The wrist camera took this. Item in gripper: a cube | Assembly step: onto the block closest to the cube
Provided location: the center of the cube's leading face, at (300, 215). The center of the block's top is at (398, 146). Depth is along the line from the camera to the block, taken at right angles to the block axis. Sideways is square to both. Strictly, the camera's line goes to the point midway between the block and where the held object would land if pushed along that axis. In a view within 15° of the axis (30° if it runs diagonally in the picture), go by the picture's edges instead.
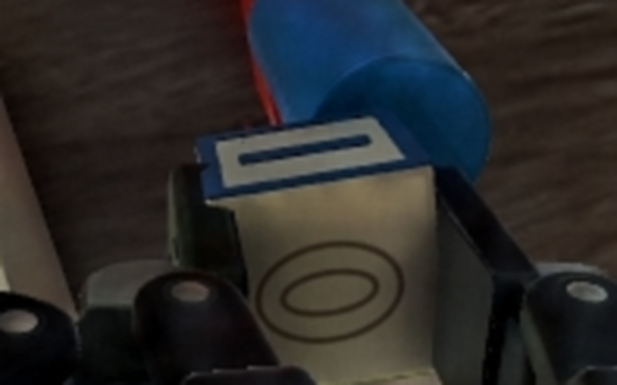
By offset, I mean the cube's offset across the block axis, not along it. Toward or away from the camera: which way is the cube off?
Away from the camera
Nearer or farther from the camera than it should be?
farther
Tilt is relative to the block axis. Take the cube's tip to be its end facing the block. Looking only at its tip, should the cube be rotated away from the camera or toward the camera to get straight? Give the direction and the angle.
Toward the camera, 7.4°
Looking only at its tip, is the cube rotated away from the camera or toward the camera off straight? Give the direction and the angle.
Away from the camera, 7.4°
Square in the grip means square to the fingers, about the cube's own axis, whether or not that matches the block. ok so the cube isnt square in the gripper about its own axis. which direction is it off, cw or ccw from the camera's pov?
ccw
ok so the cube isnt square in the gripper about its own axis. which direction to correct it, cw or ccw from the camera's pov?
cw
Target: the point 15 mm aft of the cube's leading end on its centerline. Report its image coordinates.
(317, 252)
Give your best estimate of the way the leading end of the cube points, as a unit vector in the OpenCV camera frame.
[-0.02, -0.30, 0.95]
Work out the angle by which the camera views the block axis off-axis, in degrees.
29.0
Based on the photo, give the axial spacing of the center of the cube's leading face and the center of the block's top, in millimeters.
4.4
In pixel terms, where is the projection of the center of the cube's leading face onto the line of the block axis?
(406, 159)
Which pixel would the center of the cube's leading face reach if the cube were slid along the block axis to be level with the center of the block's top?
(295, 202)
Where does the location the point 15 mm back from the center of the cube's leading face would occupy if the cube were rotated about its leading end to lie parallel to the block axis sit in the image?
(320, 264)
